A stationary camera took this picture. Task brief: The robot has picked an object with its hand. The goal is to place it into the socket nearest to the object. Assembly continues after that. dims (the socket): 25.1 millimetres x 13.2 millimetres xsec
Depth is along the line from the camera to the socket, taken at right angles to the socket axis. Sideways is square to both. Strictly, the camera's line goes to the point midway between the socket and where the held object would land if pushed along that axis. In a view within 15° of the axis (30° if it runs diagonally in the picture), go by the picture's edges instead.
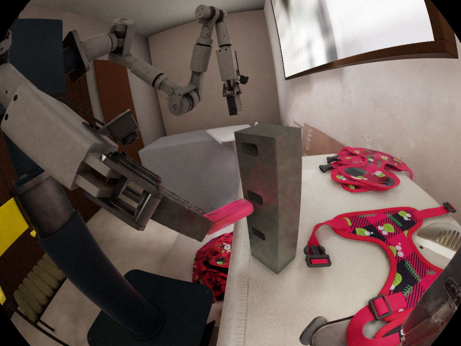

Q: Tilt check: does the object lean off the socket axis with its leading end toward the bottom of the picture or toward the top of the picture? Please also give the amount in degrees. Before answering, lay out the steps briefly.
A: Leading end at (249, 203)
30 mm back along its center line: (227, 215)
If it were straight, that would be at (228, 216)
The difference has a component of 1.8 px toward the top of the picture
At about 0.92 px/mm, that's 1.8 / 0.92 = 2.0 mm
Its rear end leans asin(2.0 / 30) = 4° that way, so its leading end points toward the bottom of the picture
Answer: Down, 4°

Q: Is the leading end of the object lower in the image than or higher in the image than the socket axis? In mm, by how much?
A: Lower, 2.9 mm

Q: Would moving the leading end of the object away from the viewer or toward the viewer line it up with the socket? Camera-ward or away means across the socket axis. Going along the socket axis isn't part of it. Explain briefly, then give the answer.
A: Leading end at (249, 203), socket at (254, 197)
Gap along the axis ≈ 4.9 mm
Pushed straight in, it lands at (252, 202)
Its miss has a component of 4.5 px away from the viewer
Scale that way ≈ 0.47 px/mm
Offset = 4.5 / 0.47 = 9.6 mm
Answer: Toward

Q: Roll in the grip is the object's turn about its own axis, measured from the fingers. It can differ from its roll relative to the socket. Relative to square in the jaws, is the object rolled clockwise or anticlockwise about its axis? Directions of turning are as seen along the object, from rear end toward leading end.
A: Clockwise

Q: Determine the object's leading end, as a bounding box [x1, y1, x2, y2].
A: [243, 197, 254, 210]

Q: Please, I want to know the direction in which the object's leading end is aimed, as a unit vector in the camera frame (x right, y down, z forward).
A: [0.84, -0.33, 0.43]
